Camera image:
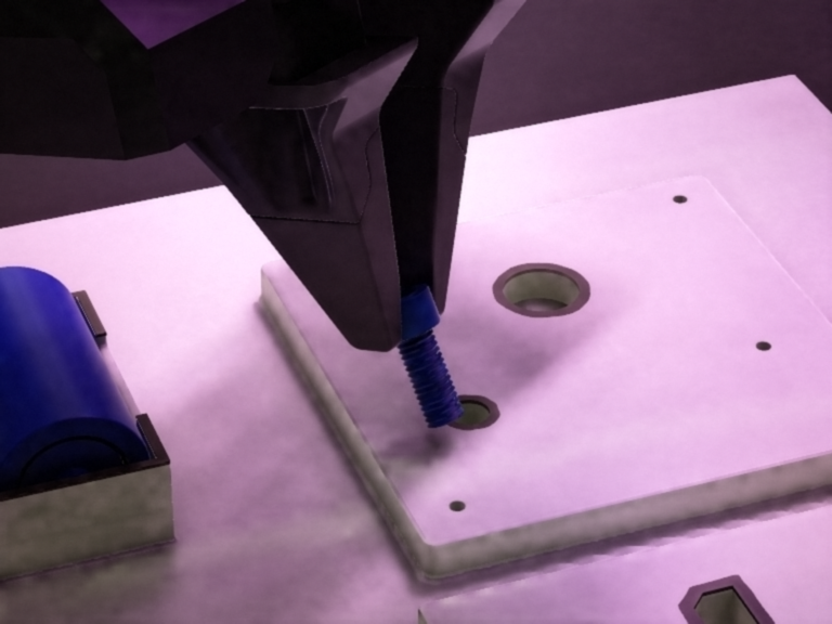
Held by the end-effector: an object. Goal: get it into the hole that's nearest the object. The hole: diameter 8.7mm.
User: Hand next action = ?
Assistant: Tilt the object's top 21 degrees to the right and 21 degrees toward the viewer, pivoting on its bottom. Shift the object 4.8 mm to the right and 9.1 mm away from the viewer. Then slide it straight in.
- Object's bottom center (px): (446, 420)
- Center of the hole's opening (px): (468, 412)
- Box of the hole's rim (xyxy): [448, 399, 489, 424]
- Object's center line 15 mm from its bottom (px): (420, 354)
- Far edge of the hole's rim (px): (468, 399)
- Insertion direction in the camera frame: [0.00, 0.83, 0.56]
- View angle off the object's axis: 76 degrees
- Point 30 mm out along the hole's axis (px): (469, 294)
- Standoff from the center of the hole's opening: 4.6 mm
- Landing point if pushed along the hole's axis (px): (446, 437)
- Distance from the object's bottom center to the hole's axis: 10.3 mm
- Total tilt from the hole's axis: 29 degrees
